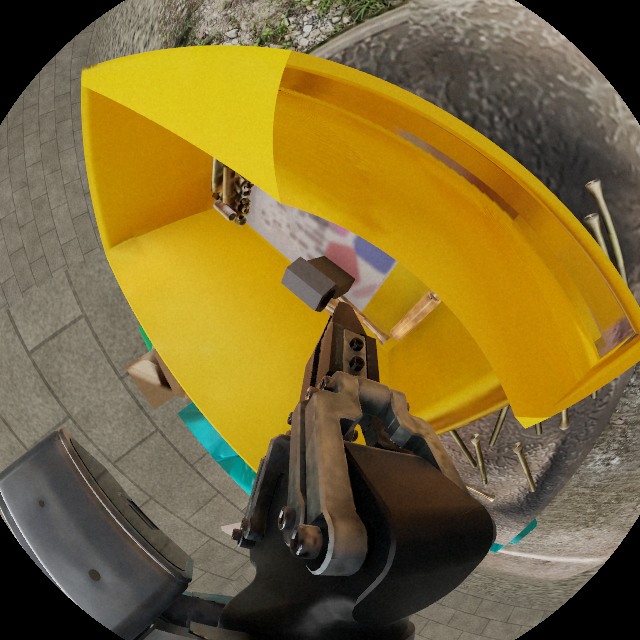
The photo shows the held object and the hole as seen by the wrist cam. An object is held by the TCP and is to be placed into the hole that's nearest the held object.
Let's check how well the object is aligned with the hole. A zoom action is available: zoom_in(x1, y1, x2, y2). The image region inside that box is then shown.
zoom_in(280, 250, 380, 350)
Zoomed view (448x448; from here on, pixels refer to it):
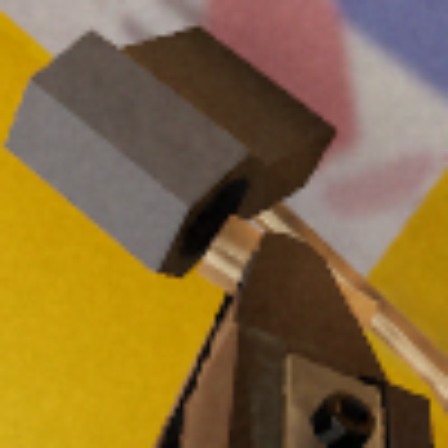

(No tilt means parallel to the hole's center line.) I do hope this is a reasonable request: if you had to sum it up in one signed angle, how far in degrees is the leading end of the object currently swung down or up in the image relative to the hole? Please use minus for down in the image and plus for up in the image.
-8°

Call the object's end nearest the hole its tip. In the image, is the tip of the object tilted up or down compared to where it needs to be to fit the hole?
down

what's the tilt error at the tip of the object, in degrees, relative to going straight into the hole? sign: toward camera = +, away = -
+12°

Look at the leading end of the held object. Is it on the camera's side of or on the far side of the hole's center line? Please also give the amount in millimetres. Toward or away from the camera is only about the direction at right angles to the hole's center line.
far side, 3.4 mm

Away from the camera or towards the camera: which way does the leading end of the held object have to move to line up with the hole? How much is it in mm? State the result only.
towards, 3.4 mm

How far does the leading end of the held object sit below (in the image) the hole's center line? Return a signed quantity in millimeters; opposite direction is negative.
+2.3
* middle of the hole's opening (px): (214, 218)
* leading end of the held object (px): (214, 243)
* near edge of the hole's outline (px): (203, 208)
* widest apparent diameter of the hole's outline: 103 px
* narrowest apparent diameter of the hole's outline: 29 px
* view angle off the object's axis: 87°
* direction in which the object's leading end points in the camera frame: [-0.85, -0.53, 0.05]
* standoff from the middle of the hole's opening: 1.0 mm
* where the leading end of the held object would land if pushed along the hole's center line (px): (208, 238)
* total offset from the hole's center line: 4.1 mm
